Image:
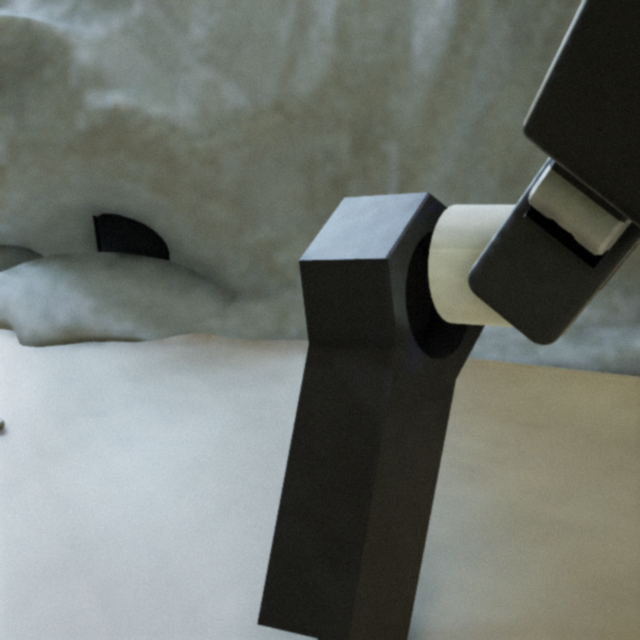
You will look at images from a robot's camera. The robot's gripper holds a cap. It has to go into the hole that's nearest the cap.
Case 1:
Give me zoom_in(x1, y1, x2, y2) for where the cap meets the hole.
zoom_in(290, 80, 590, 380)
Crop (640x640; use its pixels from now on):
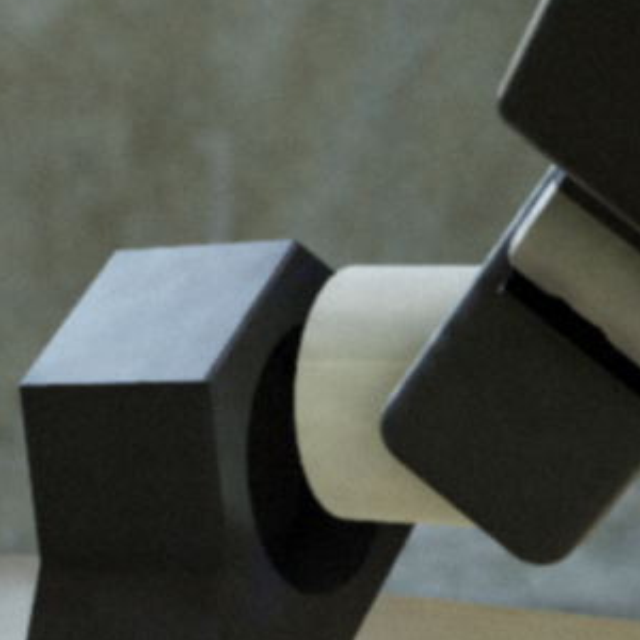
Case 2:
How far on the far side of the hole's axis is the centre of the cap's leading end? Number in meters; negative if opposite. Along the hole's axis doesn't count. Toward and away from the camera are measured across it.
-0.0062
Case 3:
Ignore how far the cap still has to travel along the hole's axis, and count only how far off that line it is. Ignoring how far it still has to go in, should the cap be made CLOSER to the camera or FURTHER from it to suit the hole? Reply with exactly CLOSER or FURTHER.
FURTHER
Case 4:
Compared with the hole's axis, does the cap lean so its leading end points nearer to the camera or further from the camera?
nearer
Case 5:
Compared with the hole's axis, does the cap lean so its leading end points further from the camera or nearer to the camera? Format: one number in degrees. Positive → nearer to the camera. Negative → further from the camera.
+4
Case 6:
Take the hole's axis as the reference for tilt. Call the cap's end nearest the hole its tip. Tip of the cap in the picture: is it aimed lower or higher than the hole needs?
higher
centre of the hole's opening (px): (320, 457)
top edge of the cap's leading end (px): (357, 265)
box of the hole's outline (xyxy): [246, 318, 387, 595]
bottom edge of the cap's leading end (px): (348, 518)
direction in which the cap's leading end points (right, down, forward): [-0.84, -0.06, 0.54]
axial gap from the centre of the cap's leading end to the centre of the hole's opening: 0.0075 m
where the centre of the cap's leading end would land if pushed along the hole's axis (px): (290, 393)
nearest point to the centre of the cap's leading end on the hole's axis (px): (382, 457)
